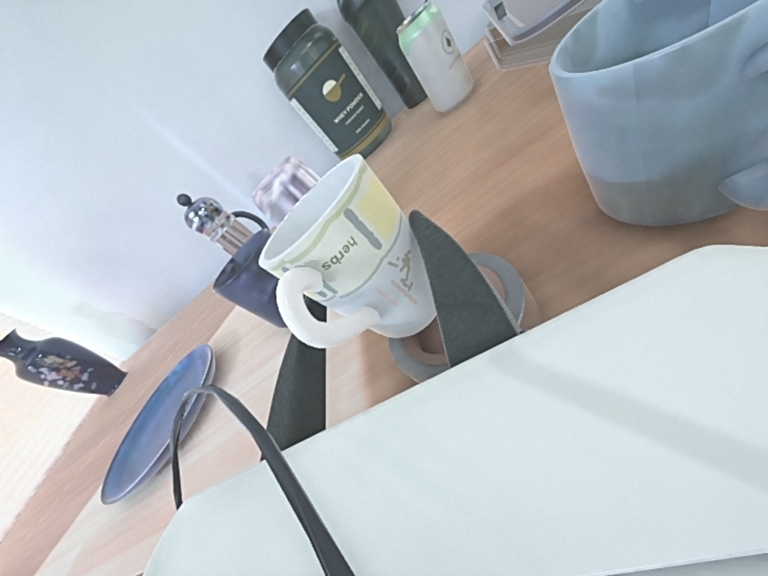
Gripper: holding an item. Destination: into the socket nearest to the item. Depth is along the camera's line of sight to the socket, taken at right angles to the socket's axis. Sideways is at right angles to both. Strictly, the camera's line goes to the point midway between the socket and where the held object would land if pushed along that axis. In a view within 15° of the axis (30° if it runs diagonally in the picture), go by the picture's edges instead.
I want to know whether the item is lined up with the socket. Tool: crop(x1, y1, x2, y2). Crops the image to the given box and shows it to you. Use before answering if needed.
crop(250, 80, 600, 430)
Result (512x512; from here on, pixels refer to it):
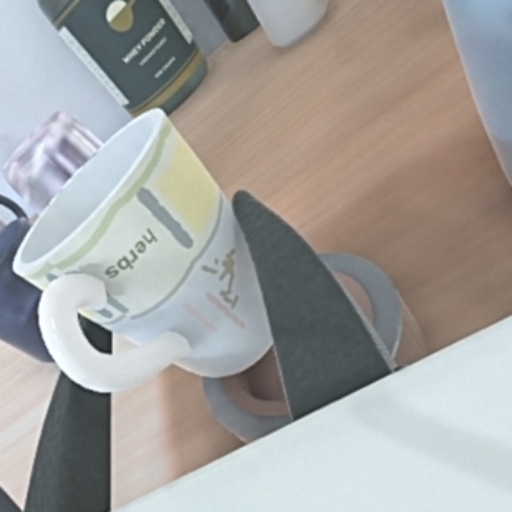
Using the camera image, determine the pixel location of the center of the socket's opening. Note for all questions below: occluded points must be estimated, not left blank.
[287, 336]
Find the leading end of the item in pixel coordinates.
[238, 330]
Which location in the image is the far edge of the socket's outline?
[254, 306]
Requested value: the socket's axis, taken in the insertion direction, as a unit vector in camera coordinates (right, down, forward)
[0.61, 0.57, 0.55]
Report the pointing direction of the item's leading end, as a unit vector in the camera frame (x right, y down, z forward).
[0.64, 0.57, 0.51]
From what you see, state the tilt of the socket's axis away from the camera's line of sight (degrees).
45
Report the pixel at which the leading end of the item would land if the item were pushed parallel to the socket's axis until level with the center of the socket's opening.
[244, 335]
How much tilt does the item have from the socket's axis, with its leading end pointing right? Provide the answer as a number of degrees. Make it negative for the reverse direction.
1
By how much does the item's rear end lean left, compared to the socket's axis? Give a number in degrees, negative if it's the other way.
1
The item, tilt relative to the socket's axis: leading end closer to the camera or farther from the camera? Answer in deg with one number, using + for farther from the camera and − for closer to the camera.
-2
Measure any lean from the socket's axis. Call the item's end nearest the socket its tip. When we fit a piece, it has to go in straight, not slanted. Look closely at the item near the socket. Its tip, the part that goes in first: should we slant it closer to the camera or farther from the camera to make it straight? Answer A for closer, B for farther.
B
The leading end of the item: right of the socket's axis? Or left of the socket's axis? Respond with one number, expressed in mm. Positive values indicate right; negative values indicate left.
-12.7
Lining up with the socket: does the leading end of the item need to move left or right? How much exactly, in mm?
12.7 mm right
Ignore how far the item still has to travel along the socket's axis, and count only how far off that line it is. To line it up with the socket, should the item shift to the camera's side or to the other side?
the camera's side
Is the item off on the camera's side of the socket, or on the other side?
the other side
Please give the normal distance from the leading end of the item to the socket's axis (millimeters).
23.0
